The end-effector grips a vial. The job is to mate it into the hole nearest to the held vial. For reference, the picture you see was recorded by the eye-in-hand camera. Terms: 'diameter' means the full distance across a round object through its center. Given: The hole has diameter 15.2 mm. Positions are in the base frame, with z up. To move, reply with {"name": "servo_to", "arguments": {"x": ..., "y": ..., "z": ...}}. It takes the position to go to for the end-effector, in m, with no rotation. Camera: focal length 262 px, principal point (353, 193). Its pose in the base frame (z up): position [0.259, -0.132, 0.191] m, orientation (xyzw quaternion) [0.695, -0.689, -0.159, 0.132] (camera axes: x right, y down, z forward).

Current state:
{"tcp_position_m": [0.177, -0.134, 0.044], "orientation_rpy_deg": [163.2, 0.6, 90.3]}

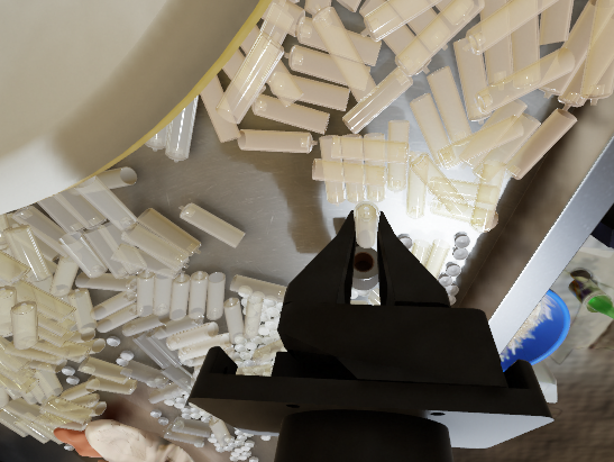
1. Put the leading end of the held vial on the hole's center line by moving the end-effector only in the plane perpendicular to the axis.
{"name": "servo_to", "arguments": {"x": 0.174, "y": -0.132, "z": 0.050}}
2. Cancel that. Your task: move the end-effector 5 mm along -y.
{"name": "servo_to", "arguments": {"x": 0.177, "y": -0.139, "z": 0.044}}
